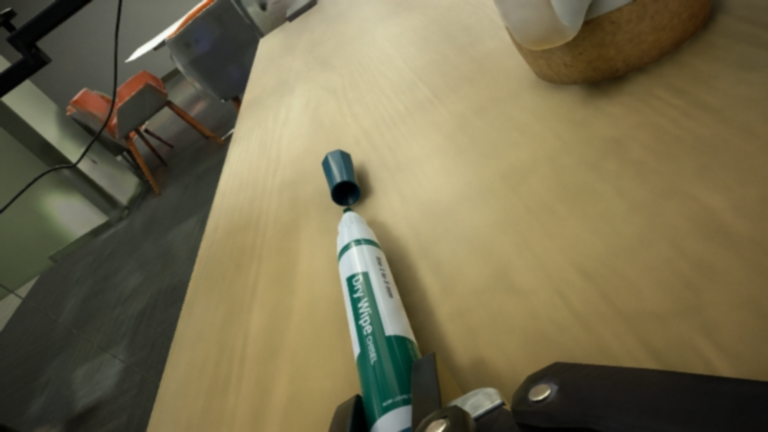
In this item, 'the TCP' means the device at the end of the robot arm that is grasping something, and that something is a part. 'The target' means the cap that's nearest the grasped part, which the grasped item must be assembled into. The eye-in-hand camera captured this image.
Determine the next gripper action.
It's lined up and straight, so guide it straight in.
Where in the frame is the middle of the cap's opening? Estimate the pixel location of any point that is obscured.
(345, 193)
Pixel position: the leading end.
(348, 210)
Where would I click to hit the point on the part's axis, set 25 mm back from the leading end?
(357, 241)
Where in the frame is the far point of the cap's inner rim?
(348, 204)
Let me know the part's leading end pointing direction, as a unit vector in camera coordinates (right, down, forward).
[-0.20, -0.50, 0.84]
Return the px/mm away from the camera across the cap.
1.8
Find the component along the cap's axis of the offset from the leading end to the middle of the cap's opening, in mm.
19.3 mm
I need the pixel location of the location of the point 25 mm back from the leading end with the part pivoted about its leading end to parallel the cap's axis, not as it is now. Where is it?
(357, 241)
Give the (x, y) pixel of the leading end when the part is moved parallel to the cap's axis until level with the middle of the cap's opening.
(343, 190)
